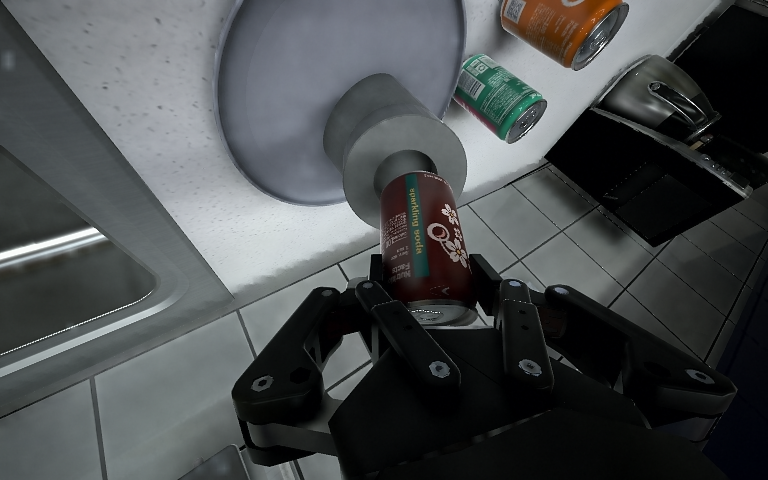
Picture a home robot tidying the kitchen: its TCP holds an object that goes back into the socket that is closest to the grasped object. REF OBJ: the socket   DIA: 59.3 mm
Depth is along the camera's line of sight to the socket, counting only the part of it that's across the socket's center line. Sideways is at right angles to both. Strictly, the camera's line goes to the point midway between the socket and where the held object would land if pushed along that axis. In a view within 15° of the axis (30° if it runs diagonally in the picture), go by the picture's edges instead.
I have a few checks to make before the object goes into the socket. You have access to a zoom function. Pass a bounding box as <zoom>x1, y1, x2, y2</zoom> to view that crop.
<zoom>280, 90, 540, 350</zoom>
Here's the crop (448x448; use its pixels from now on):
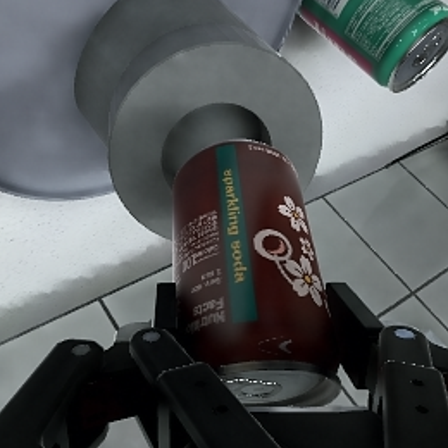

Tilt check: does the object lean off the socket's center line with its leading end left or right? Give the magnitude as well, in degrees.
right, 12 degrees

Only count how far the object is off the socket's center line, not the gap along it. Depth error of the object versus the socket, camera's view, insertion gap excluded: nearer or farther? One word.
nearer

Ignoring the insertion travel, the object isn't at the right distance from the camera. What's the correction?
Move it farther from the camera.

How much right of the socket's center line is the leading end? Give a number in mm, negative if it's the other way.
3.7

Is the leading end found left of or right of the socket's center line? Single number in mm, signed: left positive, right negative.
-3.7

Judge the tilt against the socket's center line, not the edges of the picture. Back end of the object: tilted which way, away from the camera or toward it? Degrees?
Away from the camera, 13°
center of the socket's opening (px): (216, 158)
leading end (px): (232, 177)
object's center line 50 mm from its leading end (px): (242, 264)
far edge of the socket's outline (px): (235, 201)
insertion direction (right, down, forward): [-0.11, -0.61, 0.79]
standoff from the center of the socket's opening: 30.0 mm
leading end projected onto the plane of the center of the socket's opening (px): (221, 150)
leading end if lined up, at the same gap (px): (228, 186)
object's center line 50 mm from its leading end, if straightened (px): (259, 237)
